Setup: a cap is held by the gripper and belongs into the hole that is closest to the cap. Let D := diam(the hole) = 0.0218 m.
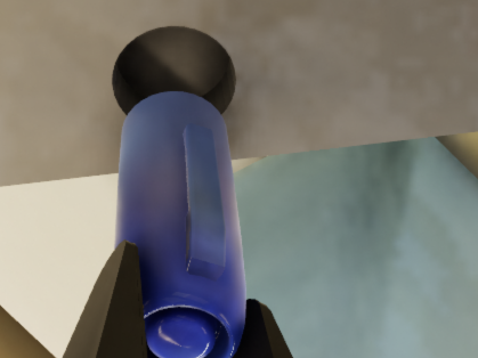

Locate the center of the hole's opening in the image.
[173, 82]
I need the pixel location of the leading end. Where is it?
[174, 134]
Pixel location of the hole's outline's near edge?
[171, 25]
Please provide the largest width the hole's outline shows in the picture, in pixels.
124 px
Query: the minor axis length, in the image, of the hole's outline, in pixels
108 px
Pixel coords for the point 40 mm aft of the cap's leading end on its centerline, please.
[180, 317]
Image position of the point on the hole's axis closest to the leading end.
[174, 98]
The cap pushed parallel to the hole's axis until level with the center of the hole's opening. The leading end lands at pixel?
[173, 117]
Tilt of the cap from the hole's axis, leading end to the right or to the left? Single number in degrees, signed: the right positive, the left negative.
0.0
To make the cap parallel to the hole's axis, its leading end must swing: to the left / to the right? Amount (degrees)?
0.0 degrees
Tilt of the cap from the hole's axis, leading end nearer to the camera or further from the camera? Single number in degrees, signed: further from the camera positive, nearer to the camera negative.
-0.2
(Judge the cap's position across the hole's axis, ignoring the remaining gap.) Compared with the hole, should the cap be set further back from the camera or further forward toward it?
Further forward
